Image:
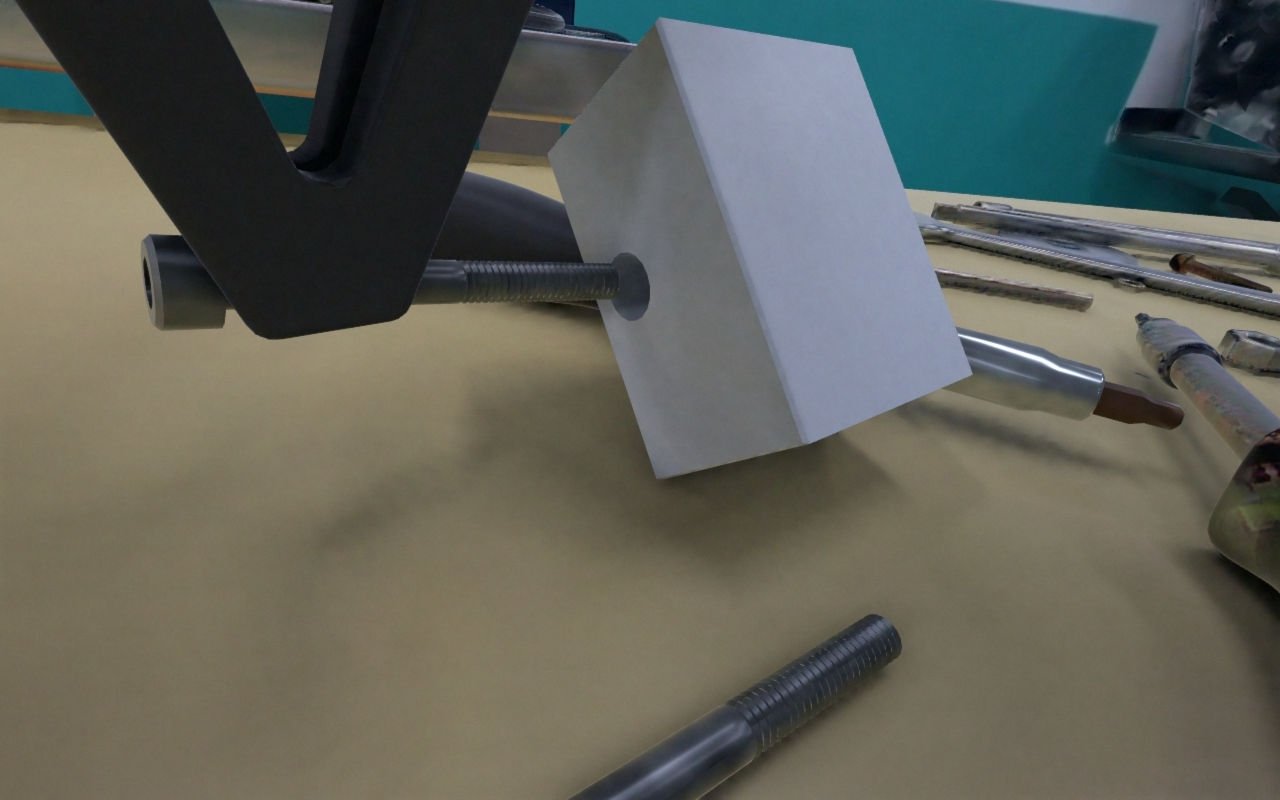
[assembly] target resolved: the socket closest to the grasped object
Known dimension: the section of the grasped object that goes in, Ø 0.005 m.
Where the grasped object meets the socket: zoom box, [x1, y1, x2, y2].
[400, 110, 710, 420]
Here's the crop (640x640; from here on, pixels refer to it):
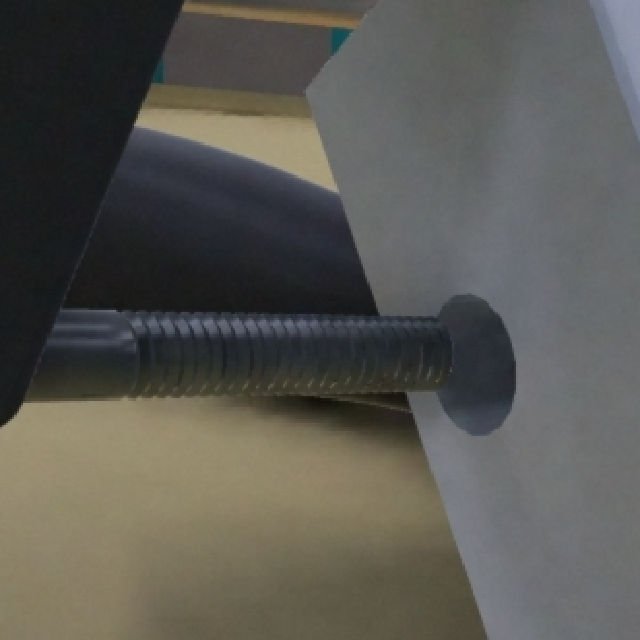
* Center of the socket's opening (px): [471, 365]
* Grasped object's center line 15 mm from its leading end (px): [239, 354]
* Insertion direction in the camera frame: [0.77, -0.22, 0.60]
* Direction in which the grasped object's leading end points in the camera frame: [0.75, -0.12, 0.65]
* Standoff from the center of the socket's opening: 1.3 mm
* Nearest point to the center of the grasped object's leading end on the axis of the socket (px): [456, 368]
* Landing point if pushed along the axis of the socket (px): [450, 351]
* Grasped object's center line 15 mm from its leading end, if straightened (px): [236, 383]
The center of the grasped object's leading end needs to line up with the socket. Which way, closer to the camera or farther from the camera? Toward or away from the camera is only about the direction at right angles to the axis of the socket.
Closer
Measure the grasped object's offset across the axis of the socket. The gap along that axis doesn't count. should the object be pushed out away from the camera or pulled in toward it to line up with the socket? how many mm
pulled in toward the camera, 2.0 mm
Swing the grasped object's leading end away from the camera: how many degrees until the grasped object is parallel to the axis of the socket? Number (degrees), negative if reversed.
-3
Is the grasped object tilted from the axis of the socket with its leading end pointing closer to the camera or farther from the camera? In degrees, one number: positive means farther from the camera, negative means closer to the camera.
3
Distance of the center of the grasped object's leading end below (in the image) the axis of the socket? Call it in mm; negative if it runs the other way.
-1.1
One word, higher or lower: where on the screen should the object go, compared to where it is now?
lower
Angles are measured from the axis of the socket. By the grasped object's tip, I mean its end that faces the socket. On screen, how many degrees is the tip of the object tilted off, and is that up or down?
6°, down
